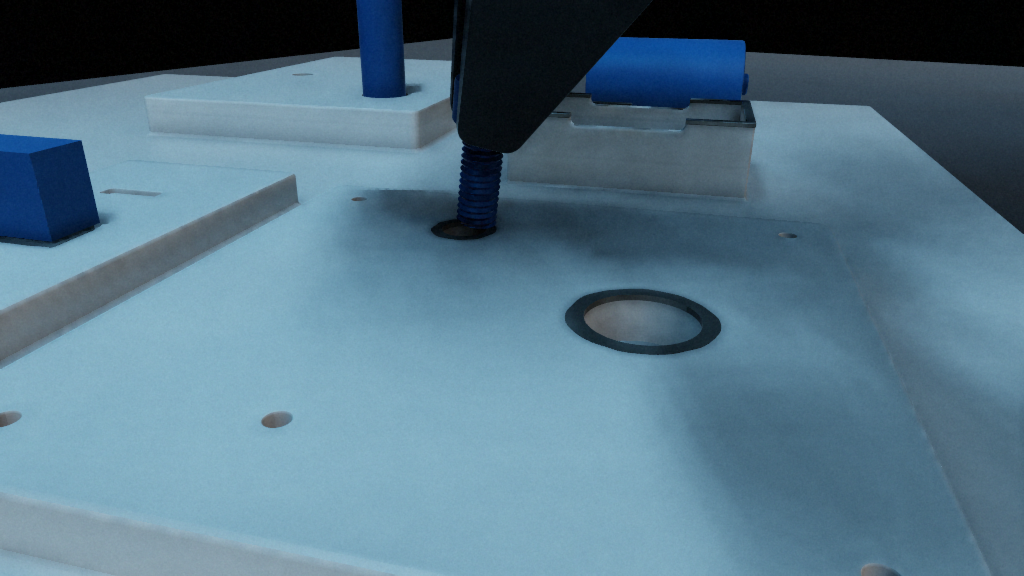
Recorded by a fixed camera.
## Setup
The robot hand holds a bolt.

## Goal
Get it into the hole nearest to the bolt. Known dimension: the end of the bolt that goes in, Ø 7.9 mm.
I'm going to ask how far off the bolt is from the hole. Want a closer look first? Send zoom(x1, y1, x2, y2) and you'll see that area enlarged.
zoom(410, 140, 550, 280)
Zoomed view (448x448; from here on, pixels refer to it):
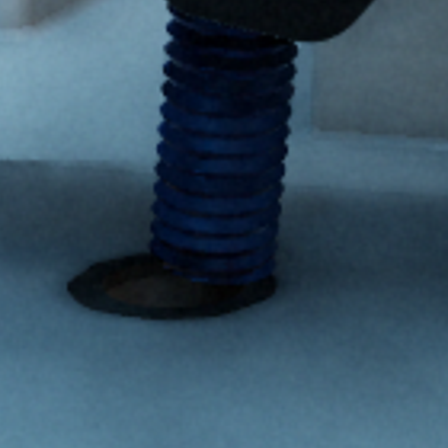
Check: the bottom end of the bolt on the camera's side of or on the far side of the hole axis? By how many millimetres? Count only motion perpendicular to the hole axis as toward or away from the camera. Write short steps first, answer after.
Lower end at (212, 259), hole at (173, 284)
Gap along the axis ≈ 0.8 mm
Pushed straight in, it lands at (212, 272)
Its miss has a component of 11.6 px away from the camera
Scale that way ≈ 5.13 px/mm
Offset = 11.6 / 5.13 = 2.3 mm
Answer: Far side, 2.3 mm
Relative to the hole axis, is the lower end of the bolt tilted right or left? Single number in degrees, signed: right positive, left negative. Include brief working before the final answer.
Lower end at (212, 259)
10 mm back along its center line: (226, 106)
If it were straight, that would be at (210, 100)
The difference has a component of 15.6 px right
At about 16.63 px/mm, that's 15.6 / 16.63 = 0.9 mm
Its upper end leans asin(0.9 / 10) = 5° that way, so its lower end points left
Answer: -5
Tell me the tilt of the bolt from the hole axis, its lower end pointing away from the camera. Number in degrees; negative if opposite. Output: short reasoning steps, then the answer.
If it were straight, the bolt would be seen about 72° from end-on
It's seen about 66° from end-on
Its upper end leans 72 - 66 = 6° towards the camera, so its lower end points away from the camera
Answer: +6
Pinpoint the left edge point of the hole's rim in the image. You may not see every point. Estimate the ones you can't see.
(101, 284)
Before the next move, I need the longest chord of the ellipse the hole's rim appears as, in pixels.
144 px
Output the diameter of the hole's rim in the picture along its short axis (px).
45 px
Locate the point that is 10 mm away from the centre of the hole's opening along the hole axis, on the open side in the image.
(170, 124)
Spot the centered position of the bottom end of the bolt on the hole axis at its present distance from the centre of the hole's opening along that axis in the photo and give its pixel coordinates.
(173, 271)
